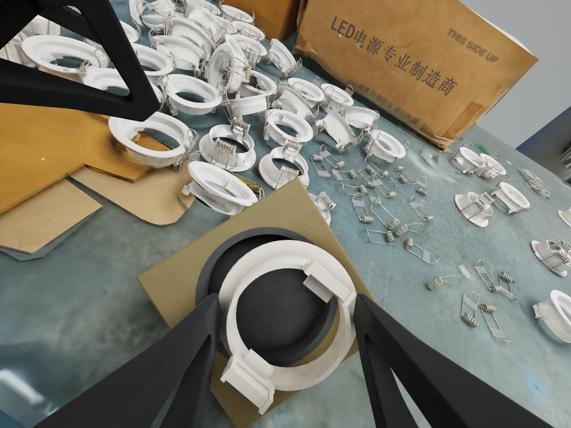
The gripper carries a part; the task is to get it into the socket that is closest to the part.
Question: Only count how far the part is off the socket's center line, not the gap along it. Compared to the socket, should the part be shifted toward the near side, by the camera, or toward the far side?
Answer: Toward the near side, 2.1 mm.
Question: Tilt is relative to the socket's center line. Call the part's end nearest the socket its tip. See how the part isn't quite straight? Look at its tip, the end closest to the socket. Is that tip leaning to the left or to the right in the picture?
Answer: Right
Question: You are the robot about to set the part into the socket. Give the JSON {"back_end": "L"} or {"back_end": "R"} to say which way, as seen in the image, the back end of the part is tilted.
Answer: {"back_end": "L"}
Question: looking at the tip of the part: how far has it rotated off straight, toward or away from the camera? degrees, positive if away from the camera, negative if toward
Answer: +4°
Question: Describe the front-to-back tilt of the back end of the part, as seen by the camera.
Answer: Leaning toward the camera
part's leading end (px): [287, 310]
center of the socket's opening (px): [268, 298]
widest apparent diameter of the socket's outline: 129 px
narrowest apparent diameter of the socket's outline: 125 px
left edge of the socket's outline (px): [203, 307]
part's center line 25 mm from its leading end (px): [289, 334]
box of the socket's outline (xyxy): [203, 234, 330, 361]
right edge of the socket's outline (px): [330, 289]
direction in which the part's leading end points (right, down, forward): [-0.01, 0.06, 1.00]
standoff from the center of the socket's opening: 14.0 mm
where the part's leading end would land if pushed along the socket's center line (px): [285, 299]
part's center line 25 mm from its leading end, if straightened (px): [293, 338]
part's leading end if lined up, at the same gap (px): [268, 308]
